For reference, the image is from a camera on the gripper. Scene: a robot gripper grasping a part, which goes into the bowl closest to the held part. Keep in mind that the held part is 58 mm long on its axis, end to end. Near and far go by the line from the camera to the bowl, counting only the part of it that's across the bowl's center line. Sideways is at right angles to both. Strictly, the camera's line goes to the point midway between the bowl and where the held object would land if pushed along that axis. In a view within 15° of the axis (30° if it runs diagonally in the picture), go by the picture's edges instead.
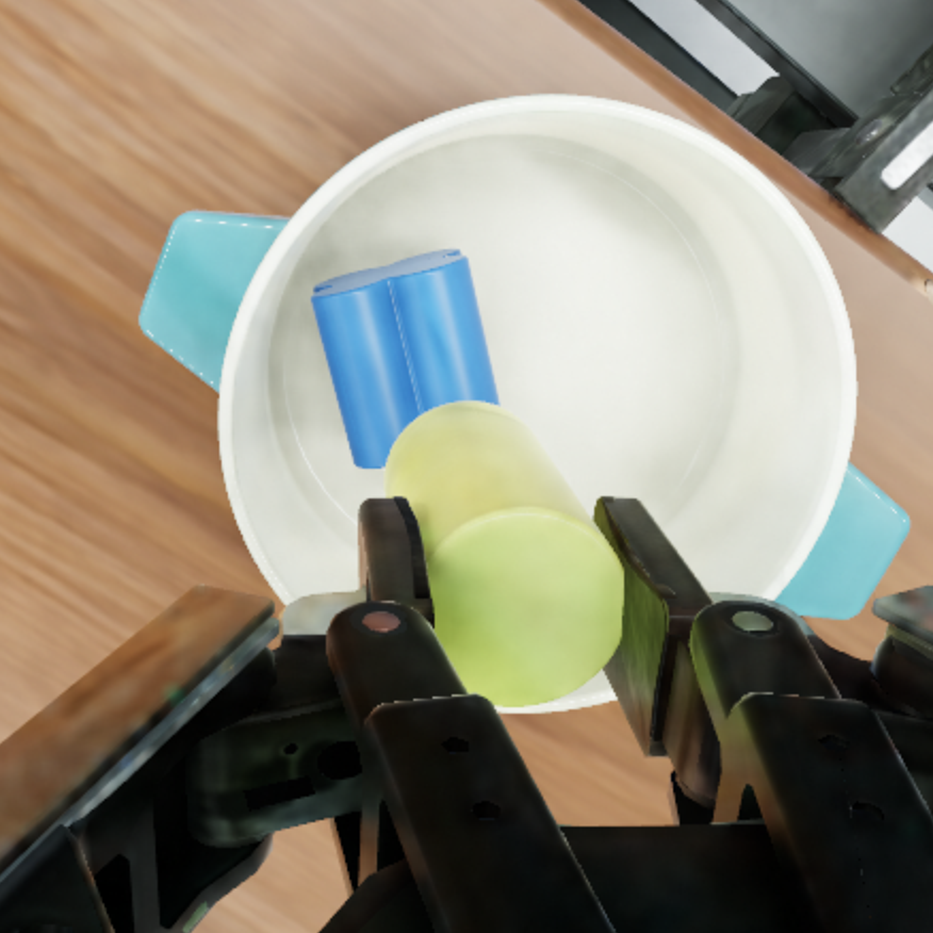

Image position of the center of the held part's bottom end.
(464, 478)

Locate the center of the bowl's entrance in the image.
(533, 430)

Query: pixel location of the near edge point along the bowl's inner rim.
(401, 147)

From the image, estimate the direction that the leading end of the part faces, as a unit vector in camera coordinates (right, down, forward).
[0.00, -0.33, 0.94]

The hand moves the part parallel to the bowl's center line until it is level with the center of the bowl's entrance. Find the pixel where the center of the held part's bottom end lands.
(456, 454)

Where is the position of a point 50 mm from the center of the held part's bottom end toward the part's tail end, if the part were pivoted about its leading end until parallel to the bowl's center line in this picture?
(497, 576)

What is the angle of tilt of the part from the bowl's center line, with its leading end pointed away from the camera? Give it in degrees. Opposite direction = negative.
-3

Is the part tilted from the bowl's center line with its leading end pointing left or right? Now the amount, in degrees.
left, 1°

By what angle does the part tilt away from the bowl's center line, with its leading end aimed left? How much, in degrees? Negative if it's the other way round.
+1

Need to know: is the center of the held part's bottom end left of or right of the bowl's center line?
left
